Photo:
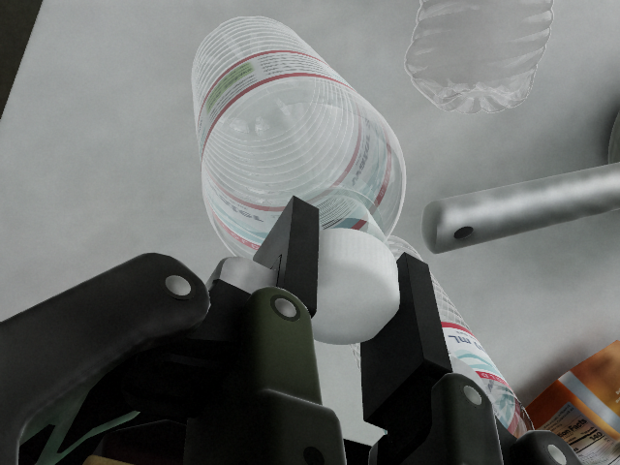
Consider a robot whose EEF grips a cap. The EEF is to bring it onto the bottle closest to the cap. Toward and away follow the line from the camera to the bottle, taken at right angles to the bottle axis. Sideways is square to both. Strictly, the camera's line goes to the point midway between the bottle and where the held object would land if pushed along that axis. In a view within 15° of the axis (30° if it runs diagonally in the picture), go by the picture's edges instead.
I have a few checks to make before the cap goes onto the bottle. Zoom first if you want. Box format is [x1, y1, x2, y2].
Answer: [220, 150, 450, 380]
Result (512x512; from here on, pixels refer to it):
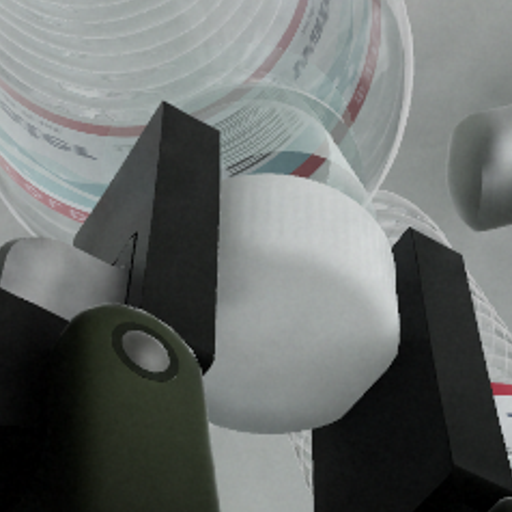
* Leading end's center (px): [267, 277]
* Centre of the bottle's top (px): [248, 200]
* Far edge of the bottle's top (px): [289, 291]
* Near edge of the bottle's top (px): [203, 99]
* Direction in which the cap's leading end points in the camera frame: [0.05, -0.58, 0.81]
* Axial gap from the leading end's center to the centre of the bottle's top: 11.3 mm
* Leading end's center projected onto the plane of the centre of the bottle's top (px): [244, 225]

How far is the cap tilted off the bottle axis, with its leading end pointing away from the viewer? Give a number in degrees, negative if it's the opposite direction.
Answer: -1

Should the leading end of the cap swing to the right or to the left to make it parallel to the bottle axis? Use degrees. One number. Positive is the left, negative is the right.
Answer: 15

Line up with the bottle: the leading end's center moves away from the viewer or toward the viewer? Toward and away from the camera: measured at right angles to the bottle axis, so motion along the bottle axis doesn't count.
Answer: Toward
